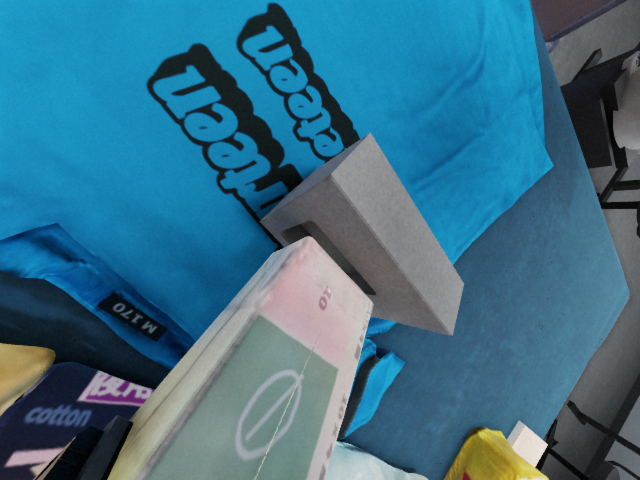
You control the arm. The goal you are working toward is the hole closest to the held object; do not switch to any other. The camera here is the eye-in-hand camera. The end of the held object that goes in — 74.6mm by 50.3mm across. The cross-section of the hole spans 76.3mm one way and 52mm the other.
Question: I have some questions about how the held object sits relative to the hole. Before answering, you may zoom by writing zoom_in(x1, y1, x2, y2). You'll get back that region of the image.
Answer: zoom_in(170, 120, 530, 480)
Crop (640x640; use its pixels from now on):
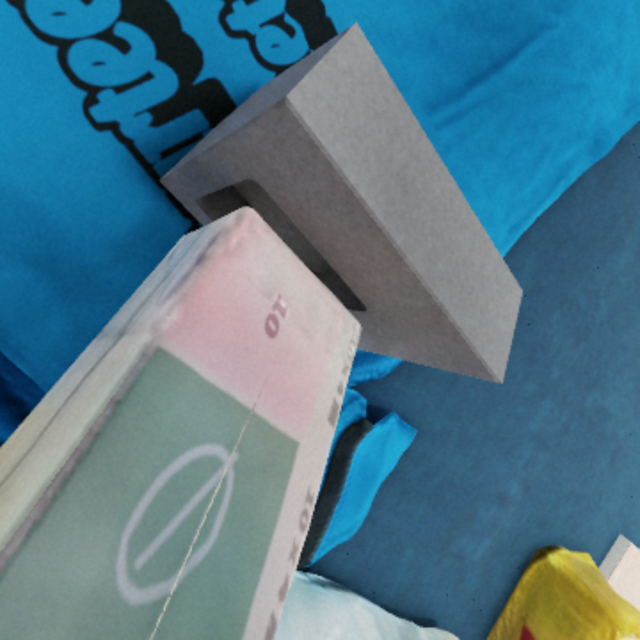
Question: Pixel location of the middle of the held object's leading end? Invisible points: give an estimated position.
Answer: (271, 277)
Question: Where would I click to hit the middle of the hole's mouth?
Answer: (276, 253)
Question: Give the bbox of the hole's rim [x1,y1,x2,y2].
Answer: [192, 175, 371, 312]
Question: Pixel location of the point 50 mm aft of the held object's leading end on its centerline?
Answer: (214, 387)
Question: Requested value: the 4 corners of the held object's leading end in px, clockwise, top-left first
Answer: (186, 234), (252, 200), (363, 323), (285, 330)
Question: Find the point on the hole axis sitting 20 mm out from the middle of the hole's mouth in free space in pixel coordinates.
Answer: (251, 290)
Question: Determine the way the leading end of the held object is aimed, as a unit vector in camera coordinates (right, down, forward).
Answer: [0.41, -0.64, 0.65]
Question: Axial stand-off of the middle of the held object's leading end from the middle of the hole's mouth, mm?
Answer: 8.3 mm
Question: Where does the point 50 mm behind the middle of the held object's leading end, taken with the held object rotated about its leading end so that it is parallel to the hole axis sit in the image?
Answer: (200, 383)
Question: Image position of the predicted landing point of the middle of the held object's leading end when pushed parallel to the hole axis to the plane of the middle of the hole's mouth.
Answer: (281, 262)
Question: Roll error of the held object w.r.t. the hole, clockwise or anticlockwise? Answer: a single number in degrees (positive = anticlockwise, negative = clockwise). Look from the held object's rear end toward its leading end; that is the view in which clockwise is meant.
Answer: 2
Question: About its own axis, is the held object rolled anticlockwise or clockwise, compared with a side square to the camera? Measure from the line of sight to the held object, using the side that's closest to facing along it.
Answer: Clockwise
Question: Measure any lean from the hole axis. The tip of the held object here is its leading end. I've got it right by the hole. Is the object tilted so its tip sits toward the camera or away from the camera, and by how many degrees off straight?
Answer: Tip away from the camera, 12°
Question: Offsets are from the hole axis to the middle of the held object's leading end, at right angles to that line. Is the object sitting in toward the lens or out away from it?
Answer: out
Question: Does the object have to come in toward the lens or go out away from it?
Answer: in
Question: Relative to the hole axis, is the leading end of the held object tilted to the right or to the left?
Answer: Left
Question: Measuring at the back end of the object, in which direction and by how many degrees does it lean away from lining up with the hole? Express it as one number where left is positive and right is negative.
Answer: -5°
